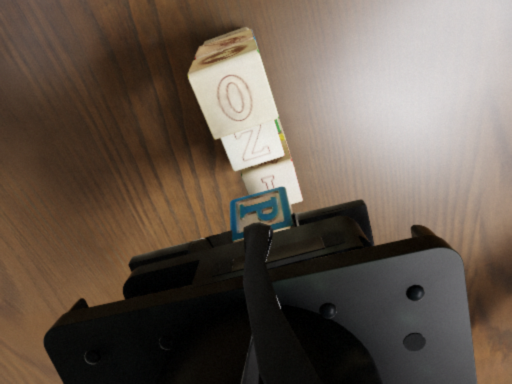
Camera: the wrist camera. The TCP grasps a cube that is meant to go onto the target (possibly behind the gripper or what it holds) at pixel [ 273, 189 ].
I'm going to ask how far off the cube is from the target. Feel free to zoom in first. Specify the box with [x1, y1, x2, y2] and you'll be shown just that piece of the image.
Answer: [200, 150, 330, 280]
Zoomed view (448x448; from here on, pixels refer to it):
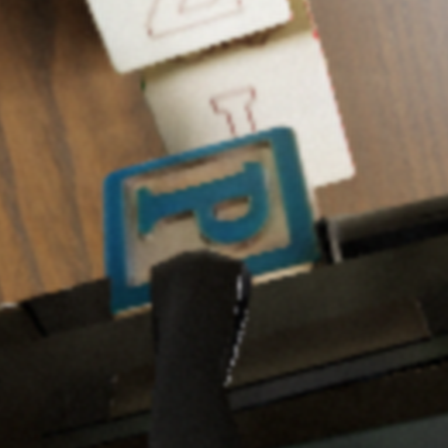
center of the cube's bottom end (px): [222, 216]
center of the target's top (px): [251, 134]
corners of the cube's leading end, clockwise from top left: [102, 172], [291, 120], [334, 258], [161, 302]
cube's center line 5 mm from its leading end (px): [225, 239]
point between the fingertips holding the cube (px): [238, 287]
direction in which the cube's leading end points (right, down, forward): [-0.07, -0.63, 0.77]
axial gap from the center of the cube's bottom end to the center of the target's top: 20 mm
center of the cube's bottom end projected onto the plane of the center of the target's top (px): [213, 150]
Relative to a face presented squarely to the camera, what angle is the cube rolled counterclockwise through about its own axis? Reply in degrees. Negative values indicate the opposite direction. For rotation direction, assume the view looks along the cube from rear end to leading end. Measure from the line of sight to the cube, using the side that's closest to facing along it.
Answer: 10
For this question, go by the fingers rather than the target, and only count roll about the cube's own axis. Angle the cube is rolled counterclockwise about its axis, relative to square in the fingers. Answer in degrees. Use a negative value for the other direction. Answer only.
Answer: 2
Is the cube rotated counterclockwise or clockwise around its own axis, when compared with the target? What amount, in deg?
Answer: 0 degrees
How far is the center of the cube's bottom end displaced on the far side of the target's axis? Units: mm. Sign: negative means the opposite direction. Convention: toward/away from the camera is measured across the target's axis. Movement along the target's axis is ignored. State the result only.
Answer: 2
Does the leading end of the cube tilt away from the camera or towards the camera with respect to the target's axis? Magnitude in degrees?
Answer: 8 degrees towards
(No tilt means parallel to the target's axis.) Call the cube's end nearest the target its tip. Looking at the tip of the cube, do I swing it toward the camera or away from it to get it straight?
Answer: Away
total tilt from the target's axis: 8 degrees
